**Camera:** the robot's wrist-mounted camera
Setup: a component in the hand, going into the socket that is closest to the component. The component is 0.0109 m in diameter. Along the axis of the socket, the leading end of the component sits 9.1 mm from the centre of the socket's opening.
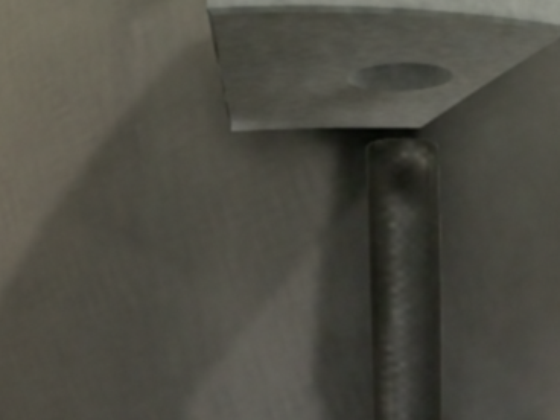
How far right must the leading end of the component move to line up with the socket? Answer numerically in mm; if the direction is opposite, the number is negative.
0.2
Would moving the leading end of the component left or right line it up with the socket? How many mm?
right, 0.2 mm
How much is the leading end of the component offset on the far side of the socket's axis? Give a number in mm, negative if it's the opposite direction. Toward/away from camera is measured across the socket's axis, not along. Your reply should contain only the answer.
4.3
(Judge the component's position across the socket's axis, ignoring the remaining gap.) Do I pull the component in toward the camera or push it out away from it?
Pull it in toward the camera, 4.3 mm.
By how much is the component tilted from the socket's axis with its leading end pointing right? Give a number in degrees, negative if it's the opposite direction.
1
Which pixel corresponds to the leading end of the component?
(402, 143)
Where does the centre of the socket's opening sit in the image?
(400, 78)
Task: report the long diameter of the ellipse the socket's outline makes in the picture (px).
106 px
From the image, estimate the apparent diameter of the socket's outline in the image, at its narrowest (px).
28 px
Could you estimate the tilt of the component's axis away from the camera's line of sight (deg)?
80 degrees
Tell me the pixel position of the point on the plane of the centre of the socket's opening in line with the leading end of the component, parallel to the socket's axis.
(399, 85)
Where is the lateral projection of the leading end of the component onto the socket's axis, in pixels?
(402, 138)
